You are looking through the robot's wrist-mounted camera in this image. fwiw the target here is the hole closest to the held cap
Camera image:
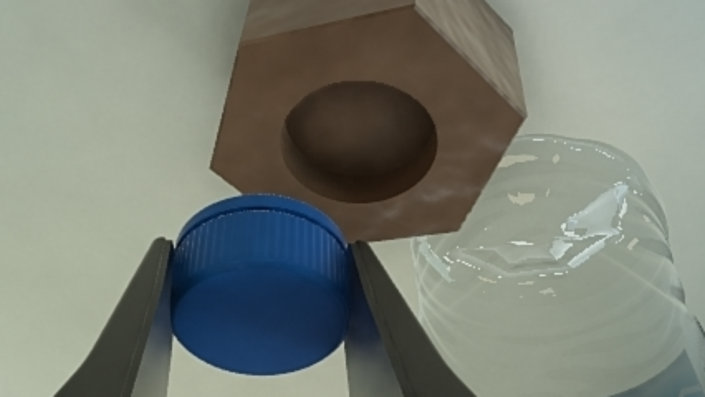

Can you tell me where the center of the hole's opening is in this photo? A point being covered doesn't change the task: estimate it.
[357, 146]
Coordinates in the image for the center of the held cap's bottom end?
[260, 257]
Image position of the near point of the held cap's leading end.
[264, 193]
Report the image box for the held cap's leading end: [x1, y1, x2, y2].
[174, 193, 348, 312]
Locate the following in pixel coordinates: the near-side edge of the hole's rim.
[368, 80]
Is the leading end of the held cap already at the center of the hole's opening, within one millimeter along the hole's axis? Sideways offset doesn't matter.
no
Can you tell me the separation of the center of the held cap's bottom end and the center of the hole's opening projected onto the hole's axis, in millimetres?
33.4 mm
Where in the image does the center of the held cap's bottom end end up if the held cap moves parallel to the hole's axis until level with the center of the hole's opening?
[281, 138]
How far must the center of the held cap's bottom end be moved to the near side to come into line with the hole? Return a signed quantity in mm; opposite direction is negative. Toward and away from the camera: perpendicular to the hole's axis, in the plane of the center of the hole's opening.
0.2
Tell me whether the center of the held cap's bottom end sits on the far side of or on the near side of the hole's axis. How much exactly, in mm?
far side, 0.2 mm
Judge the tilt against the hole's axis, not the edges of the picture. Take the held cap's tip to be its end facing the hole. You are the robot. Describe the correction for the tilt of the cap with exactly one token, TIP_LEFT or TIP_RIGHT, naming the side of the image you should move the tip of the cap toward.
TIP_RIGHT
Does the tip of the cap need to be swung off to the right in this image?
Yes.
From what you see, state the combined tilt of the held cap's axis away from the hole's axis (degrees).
6°
